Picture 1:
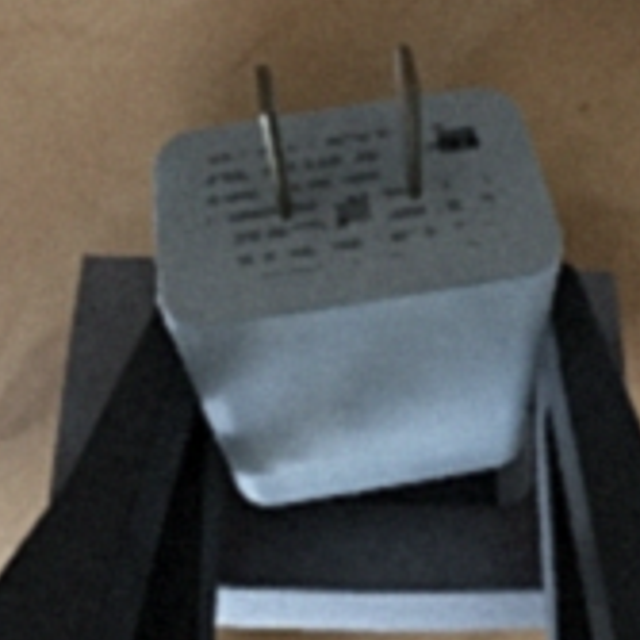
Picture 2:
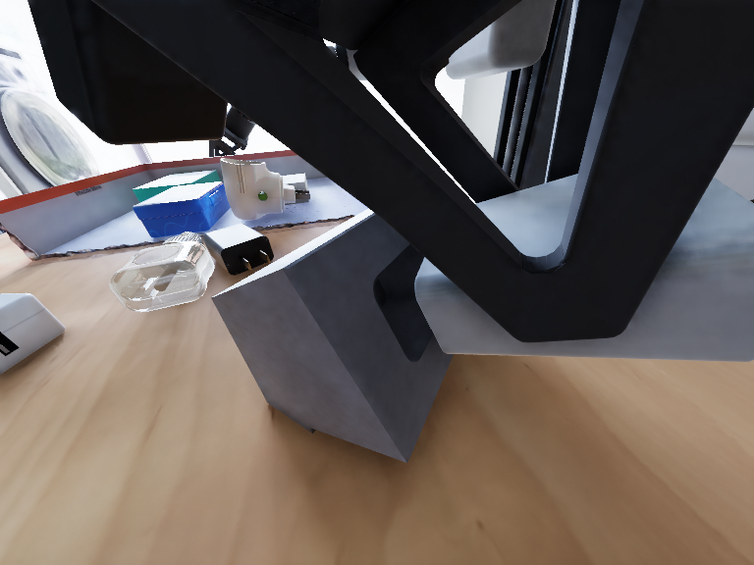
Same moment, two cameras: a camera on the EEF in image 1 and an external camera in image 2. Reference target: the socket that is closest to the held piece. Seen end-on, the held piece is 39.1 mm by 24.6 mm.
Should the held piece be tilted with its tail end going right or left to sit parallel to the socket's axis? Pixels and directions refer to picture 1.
right
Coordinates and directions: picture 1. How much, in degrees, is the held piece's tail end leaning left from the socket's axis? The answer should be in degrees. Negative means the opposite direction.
+6
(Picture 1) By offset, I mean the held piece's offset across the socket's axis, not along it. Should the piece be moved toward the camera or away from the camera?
away from the camera
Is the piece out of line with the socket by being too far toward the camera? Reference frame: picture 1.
Yes
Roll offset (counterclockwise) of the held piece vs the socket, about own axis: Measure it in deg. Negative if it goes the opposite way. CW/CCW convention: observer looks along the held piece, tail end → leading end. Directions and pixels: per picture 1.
+10
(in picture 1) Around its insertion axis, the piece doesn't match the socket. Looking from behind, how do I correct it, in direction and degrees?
Clockwise by 10°
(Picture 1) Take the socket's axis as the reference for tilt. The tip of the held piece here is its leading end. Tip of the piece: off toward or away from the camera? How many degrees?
Toward, 5°
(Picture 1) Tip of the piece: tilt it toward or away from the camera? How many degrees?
Away, 5°
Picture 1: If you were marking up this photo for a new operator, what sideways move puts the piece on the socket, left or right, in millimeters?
Right, 3 mm
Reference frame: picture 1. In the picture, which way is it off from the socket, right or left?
left
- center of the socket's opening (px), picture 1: (393, 418)
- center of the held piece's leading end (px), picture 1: (371, 407)
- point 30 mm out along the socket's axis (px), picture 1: (407, 333)
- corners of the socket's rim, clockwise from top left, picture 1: (258, 334), (526, 340), (535, 504), (249, 500)
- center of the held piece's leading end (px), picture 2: (444, 276)
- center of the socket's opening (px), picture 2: (423, 286)
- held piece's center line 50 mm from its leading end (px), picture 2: (719, 236)
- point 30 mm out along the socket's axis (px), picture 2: (544, 264)
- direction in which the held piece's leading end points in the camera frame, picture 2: [-0.82, 0.13, 0.56]
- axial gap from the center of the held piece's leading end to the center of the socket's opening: 5 mm
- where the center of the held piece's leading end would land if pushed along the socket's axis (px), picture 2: (427, 280)
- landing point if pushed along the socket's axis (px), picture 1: (370, 420)
